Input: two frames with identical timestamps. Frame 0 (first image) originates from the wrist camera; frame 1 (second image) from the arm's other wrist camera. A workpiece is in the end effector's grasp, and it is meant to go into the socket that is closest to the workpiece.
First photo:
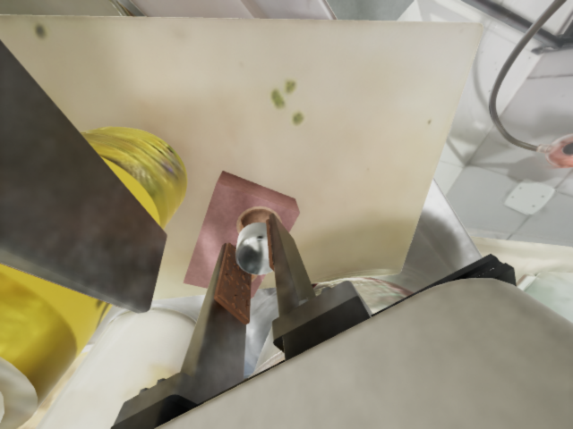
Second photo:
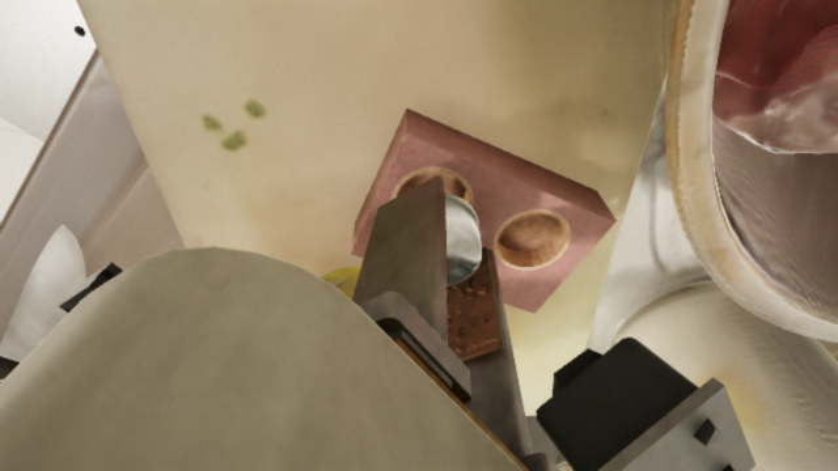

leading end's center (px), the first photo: (259, 240)
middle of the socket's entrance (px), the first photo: (259, 226)
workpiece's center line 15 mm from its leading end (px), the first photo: (259, 253)
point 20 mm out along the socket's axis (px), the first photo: (259, 242)
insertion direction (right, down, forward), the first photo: [-0.11, -0.49, 0.87]
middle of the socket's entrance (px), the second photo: (432, 203)
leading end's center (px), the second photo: (439, 226)
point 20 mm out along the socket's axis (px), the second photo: (434, 232)
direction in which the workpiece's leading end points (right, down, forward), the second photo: [0.04, -0.59, 0.81]
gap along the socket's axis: 15.7 mm
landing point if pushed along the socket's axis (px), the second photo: (437, 204)
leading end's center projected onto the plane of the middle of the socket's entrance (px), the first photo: (259, 228)
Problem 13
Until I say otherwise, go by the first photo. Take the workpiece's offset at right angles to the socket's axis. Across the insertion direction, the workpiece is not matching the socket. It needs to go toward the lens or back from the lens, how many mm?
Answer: Toward the lens, 2.2 mm.
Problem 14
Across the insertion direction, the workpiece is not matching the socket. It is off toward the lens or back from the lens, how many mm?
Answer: Back from the lens, 2.2 mm.
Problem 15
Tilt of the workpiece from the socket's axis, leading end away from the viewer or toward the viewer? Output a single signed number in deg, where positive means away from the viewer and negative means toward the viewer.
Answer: +4
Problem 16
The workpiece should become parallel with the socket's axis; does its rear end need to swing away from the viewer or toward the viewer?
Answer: away
